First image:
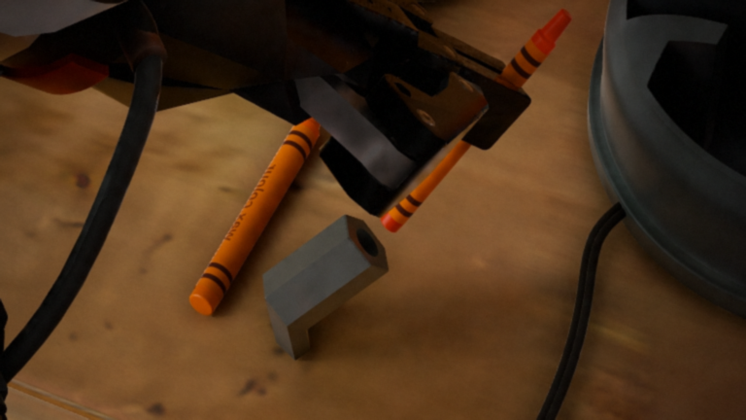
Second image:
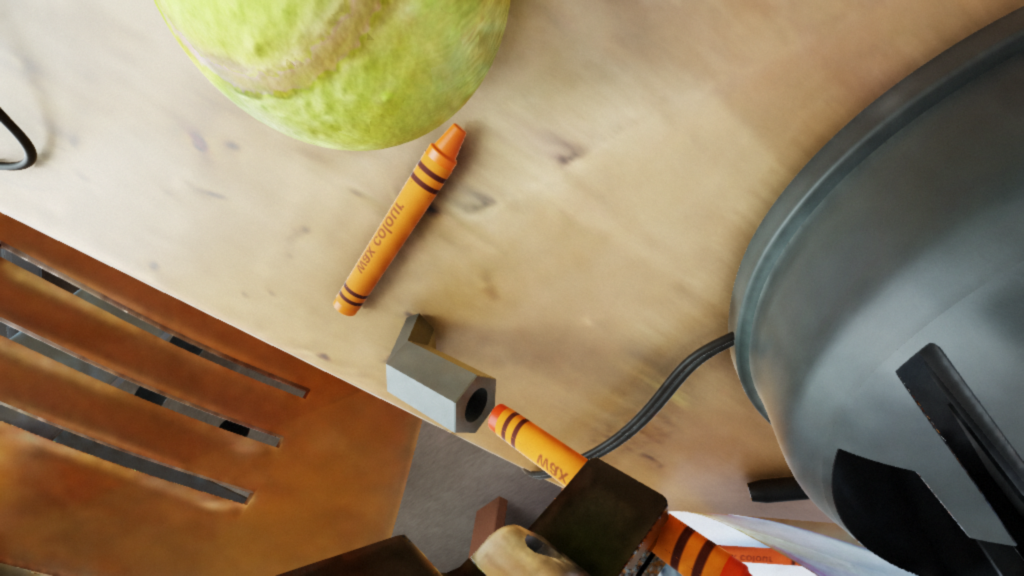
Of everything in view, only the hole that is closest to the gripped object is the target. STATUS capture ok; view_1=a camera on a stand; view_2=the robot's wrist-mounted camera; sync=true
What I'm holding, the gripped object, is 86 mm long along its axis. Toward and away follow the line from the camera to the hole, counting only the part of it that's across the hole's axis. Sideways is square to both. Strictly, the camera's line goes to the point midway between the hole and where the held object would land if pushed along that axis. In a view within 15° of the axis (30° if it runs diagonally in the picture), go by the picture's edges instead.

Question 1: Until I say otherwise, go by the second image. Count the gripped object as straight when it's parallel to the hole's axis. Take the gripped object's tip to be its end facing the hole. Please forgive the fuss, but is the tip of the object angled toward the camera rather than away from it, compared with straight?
No
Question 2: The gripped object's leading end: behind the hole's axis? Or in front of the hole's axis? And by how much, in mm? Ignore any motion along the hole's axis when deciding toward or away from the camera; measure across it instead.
In front, 0.6 mm
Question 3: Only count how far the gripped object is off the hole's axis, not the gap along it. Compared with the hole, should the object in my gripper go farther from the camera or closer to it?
It should go farther from the camera.
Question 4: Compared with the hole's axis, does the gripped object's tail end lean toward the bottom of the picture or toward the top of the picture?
Down
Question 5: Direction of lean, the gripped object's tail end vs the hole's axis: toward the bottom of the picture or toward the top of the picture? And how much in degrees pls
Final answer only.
Down, 5°
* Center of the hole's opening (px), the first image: (367, 242)
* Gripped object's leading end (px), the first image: (387, 225)
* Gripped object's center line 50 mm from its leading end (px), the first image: (489, 105)
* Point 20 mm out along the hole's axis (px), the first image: (417, 206)
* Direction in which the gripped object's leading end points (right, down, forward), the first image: [-0.60, 0.71, 0.37]
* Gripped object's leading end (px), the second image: (495, 415)
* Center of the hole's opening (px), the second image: (476, 405)
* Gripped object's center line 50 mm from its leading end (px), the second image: (625, 507)
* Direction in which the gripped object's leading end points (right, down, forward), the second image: [-0.63, -0.22, 0.74]
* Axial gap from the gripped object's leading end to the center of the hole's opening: 8.7 mm
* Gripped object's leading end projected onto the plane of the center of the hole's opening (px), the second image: (475, 404)
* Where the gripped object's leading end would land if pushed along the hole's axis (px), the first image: (366, 240)
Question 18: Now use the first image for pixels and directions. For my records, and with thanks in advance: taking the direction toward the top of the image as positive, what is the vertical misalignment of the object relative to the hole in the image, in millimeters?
+0.6 mm
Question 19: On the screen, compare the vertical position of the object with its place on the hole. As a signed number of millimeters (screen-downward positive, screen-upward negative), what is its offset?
-0.6 mm
